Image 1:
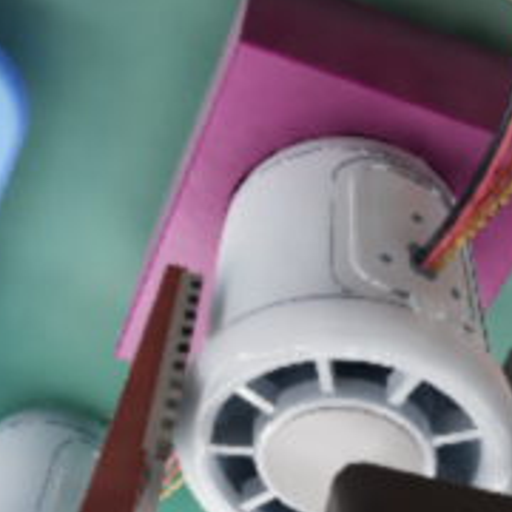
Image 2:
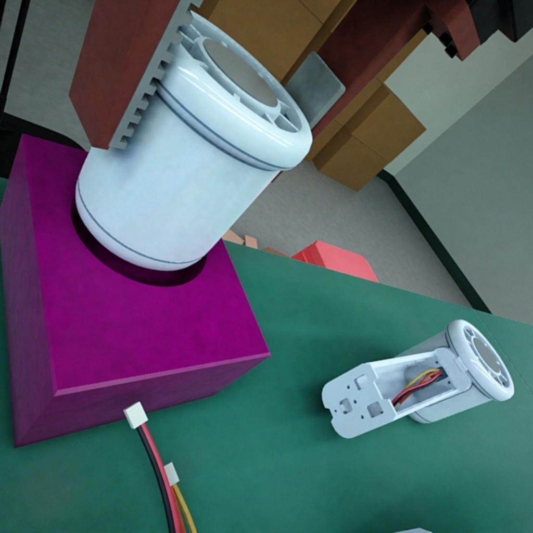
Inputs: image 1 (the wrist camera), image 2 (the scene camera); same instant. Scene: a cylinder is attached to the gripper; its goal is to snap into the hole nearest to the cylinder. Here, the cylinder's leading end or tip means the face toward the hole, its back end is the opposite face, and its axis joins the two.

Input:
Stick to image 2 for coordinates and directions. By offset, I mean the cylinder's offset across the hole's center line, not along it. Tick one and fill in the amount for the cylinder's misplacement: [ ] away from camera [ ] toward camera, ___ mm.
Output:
Away from camera, 1.8 mm
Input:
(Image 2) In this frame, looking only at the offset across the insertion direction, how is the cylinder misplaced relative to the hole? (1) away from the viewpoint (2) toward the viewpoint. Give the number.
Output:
1
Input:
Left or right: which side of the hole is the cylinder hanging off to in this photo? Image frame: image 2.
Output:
left
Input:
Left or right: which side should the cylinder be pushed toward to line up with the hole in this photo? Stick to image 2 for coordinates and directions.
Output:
right
